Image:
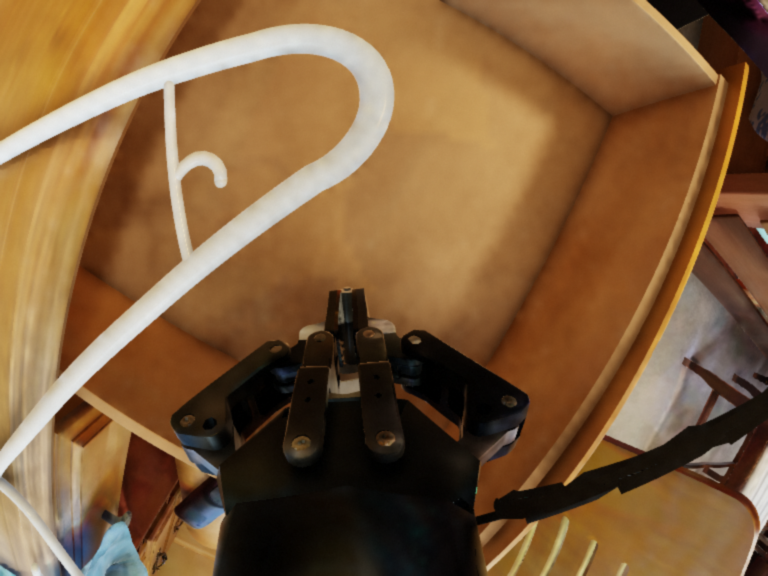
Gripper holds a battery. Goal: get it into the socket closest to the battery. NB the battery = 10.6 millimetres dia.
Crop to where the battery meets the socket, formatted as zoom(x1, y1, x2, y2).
zoom(290, 290, 390, 390)
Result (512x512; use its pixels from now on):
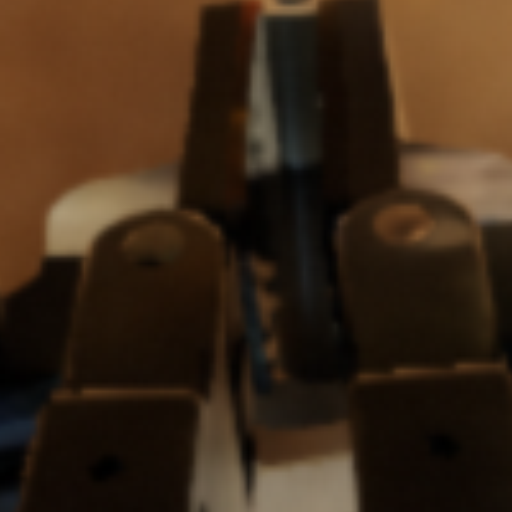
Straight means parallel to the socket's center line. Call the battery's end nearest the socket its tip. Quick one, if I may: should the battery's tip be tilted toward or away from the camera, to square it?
Toward
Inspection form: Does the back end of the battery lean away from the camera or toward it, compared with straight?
The back end leans 6.3° toward the camera.
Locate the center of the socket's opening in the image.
(303, 401)
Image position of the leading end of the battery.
(324, 367)
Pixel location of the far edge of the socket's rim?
(301, 376)
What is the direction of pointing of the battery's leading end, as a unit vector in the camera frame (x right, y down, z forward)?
[0.05, 0.96, 0.29]
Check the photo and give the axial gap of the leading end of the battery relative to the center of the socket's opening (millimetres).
3.0
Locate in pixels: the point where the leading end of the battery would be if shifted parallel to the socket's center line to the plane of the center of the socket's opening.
(326, 392)
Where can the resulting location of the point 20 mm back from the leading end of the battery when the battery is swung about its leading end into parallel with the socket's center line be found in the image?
(309, 196)
